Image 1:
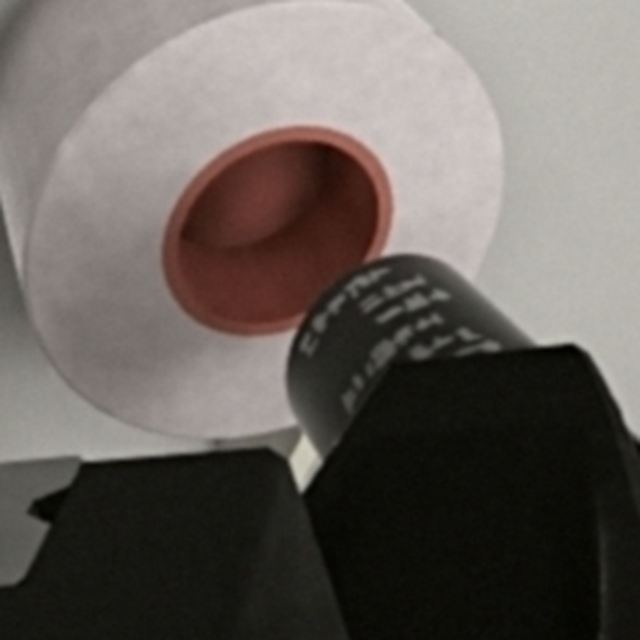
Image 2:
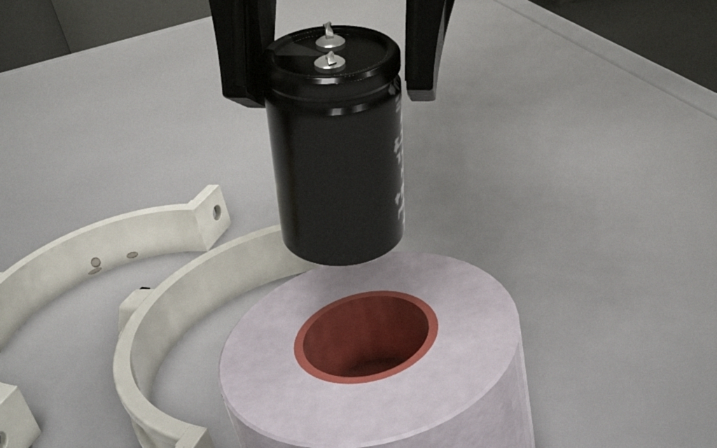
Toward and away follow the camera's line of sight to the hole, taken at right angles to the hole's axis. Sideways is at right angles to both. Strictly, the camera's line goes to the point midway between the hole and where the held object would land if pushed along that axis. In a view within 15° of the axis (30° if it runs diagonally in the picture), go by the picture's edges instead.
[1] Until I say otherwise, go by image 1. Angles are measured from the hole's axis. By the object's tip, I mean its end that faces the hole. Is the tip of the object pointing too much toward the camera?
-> No
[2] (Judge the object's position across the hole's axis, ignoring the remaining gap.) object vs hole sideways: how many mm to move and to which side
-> 3.7 mm, left
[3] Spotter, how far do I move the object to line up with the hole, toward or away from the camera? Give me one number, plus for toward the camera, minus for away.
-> -0.7 mm
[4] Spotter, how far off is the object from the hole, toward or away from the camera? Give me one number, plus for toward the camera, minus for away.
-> +0.7 mm
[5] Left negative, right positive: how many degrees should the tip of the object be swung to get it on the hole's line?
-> 5°
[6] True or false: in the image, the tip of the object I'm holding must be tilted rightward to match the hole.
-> True
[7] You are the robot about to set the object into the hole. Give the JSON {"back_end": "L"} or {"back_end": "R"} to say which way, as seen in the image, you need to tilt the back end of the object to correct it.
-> {"back_end": "L"}
